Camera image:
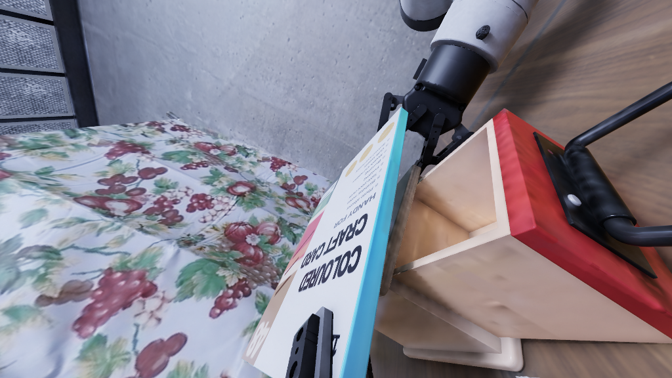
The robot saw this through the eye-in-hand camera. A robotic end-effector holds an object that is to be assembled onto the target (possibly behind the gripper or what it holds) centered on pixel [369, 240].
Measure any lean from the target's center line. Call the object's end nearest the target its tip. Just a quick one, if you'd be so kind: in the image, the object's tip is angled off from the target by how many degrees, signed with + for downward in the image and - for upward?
+3°

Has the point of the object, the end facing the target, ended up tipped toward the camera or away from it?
Away from it

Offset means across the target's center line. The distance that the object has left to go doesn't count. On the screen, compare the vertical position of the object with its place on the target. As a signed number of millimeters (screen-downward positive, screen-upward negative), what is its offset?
+8.3 mm

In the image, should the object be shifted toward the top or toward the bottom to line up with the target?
Toward the top

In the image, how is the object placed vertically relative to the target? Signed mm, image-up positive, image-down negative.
-8.3 mm
